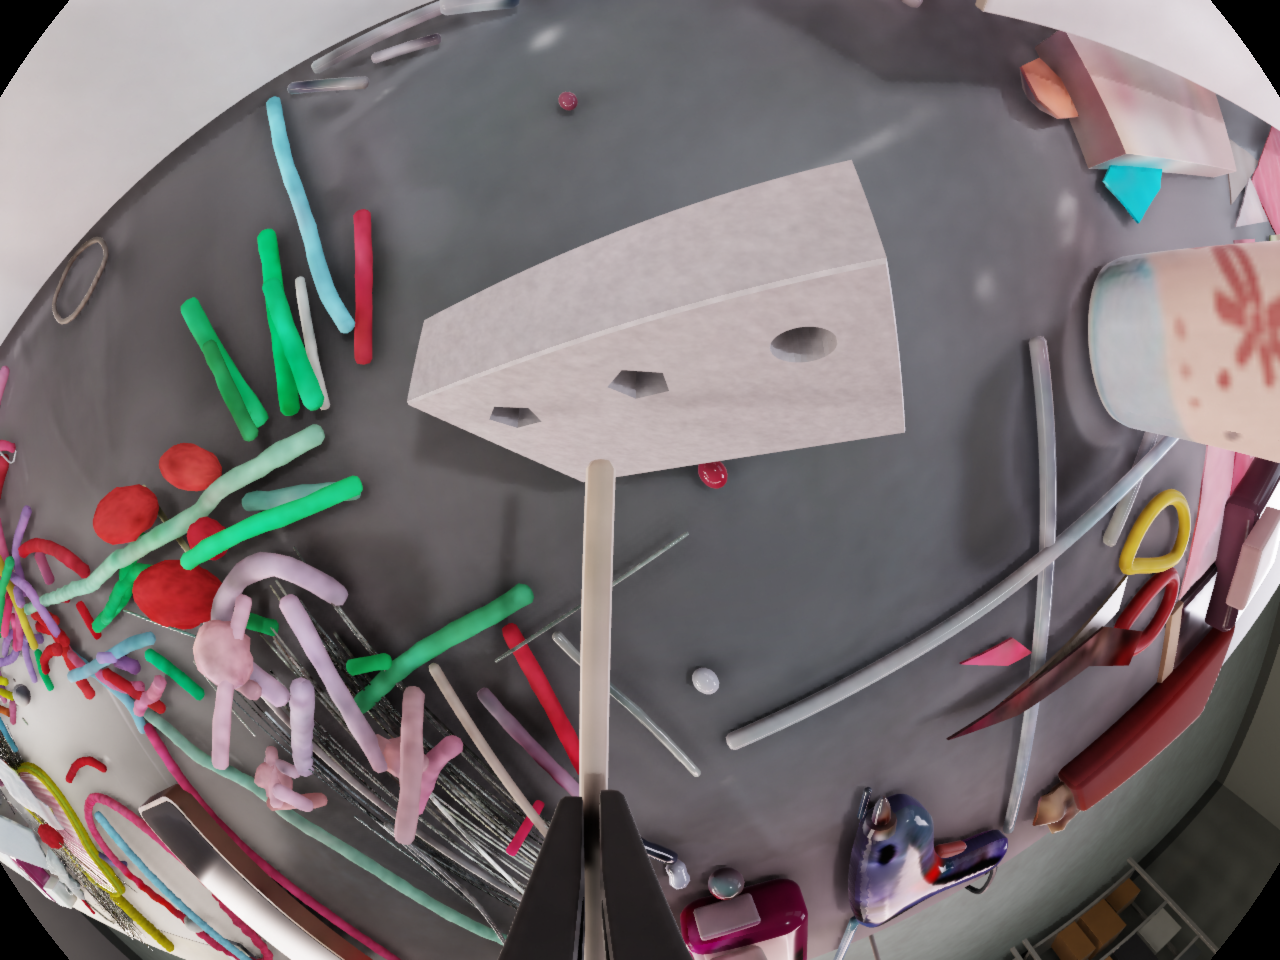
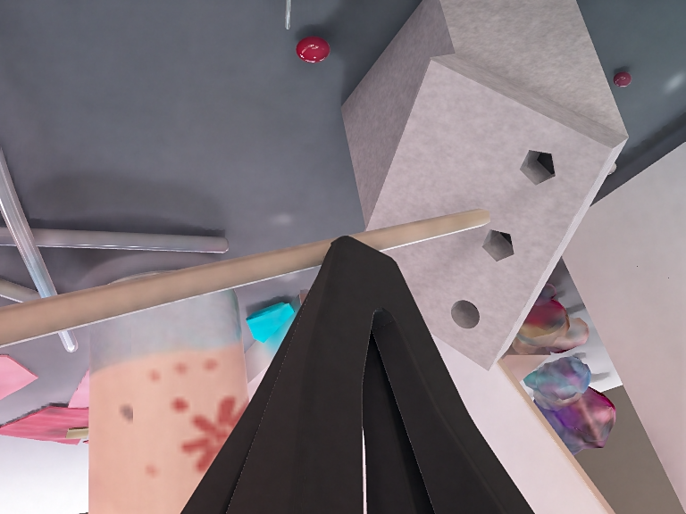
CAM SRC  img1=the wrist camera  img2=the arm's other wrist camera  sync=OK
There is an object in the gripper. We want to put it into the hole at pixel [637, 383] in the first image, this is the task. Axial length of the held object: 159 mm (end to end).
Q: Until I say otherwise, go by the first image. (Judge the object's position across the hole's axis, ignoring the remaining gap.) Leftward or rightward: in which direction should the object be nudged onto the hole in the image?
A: Rightward
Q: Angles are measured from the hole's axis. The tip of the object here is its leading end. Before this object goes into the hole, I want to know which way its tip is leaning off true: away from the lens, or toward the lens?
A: Toward the lens
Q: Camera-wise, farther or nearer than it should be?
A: Farther
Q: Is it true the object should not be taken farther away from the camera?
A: Yes
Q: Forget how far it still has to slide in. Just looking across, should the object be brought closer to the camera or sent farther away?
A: closer
